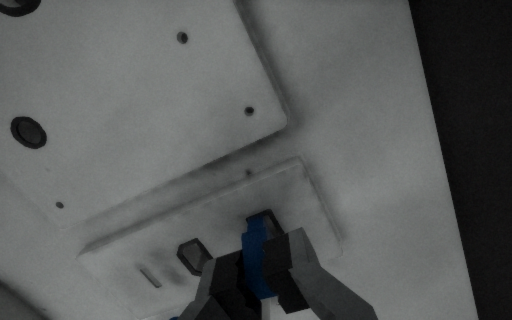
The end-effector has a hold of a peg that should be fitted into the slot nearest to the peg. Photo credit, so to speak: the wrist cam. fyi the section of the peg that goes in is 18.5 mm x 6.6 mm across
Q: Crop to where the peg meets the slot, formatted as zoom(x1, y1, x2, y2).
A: zoom(190, 170, 330, 310)
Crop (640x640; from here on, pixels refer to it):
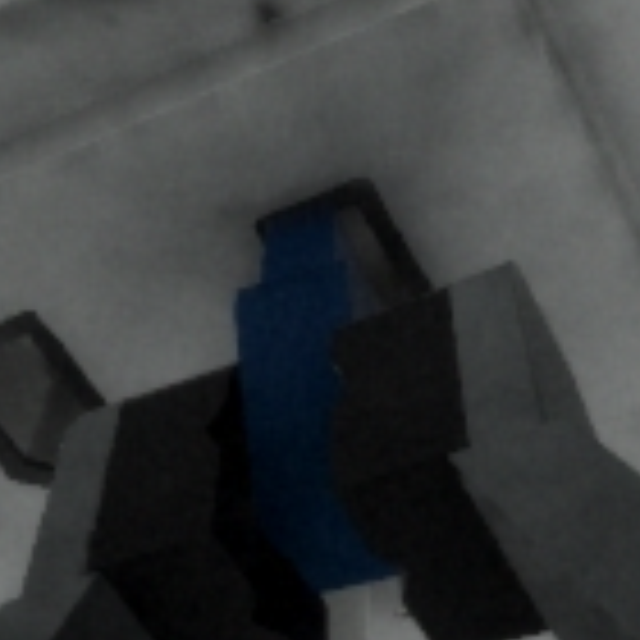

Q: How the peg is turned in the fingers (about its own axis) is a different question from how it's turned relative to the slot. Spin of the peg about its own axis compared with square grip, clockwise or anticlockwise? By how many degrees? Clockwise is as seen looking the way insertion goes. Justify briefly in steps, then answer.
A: Across its leading end, its midline runs from [301, 294] to [368, 276]
Square in the fingers, that would run from [302, 296] to [366, 273]
So it's rolled about 5° clockwise
Answer: 5 degrees clockwise

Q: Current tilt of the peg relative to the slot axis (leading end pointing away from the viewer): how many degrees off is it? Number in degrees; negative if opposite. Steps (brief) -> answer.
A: If it were straight, the peg would be seen about 41° from end-on
It's seen about 42° from end-on
Its tail end leans 42 - 41 = 1° away from the viewer, so its leading end points toward the viewer
Answer: -1

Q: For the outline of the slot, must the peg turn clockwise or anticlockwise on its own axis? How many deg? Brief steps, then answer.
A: Across its leading end, its midline runs from [301, 294] to [368, 276]
Matched to the slot, that would run from [302, 297] to [366, 273]
So it's rolled about 6° clockwise
Answer: 6 degrees anticlockwise

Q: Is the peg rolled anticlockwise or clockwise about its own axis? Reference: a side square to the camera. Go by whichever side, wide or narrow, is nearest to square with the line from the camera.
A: Anticlockwise

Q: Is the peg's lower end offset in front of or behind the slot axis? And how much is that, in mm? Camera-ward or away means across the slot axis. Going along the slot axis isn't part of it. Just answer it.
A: 1.6 mm in front
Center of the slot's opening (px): [365, 293]
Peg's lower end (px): [334, 285]
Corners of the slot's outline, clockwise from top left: [282, 231], [356, 203], [444, 353], [373, 377]
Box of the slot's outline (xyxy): [282, 203, 444, 377]
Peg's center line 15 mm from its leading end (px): [335, 415]
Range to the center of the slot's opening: 11.1 cm
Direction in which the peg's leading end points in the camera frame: [0.02, -0.44, 0.90]
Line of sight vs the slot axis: 41 degrees
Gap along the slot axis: 0.8 mm
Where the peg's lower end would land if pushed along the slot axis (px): [334, 279]
